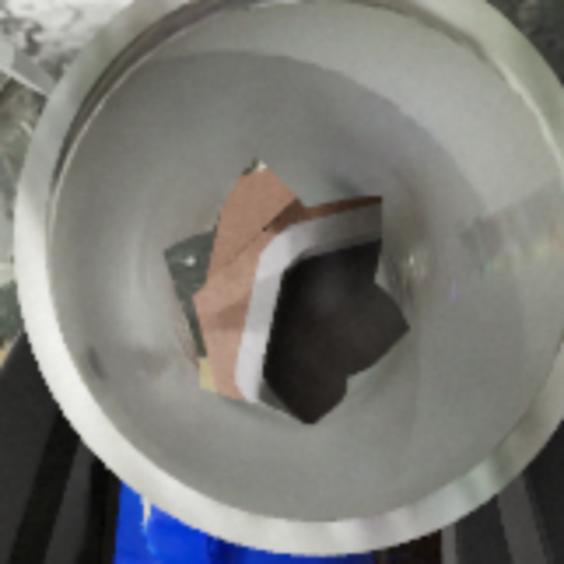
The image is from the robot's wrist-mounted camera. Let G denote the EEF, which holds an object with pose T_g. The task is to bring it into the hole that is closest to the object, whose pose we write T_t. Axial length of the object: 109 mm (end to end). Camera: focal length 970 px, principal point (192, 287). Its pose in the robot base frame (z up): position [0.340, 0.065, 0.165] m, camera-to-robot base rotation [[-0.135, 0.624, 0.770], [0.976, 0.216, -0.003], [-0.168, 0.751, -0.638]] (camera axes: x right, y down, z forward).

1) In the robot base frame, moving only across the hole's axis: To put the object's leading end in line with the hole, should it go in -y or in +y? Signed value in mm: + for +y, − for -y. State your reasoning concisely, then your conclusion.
Move right ≈ 17.4 mm, along [-0.18, 0.97, -0.13]
Move down in the image ≈ 7.5 mm, along [0.54, 0.21, 0.81]
y: 17.4 × 0.97 + 7.5 × 0.21 = 18.5 mm
Answer: 18.5
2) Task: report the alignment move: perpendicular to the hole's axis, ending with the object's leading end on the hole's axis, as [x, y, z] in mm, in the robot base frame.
[0.8, 18.5, 3.7]
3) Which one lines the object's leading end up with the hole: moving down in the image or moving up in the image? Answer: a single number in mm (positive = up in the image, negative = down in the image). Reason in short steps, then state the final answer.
Leading end at (279, 303), hole at (377, 348)
Gap along the axis ≈ 6.3 mm
Pushed straight in, it lands at (278, 307)
Its miss has a component of 41.6 px up in the image
Scale that way ≈ 5.58 px/mm
Offset = 41.6 / 5.58 = 7.5 mm
Answer: -7.5
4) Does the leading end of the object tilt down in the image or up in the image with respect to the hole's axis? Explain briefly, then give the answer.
Leading end at (279, 303)
50 mm back along its center line: (284, 291)
If it were straight, that would be at (292, 268)
The difference has a component of 23.2 px down in the image
At about 8.12 px/mm, that's 23.2 / 8.12 = 2.9 mm
Its rear end leans asin(2.9 / 50) = 3° that way, so its leading end points up in the image
Answer: up
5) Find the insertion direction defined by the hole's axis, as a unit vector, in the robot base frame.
[0.82, 0.08, -0.56]
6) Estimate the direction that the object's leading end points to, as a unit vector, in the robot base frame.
[0.79, 0.08, -0.61]
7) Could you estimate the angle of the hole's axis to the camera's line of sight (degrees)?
8°
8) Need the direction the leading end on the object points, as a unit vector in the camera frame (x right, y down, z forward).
[0.08, 0.05, 1.00]
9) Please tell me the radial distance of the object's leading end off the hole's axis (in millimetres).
18.9 mm
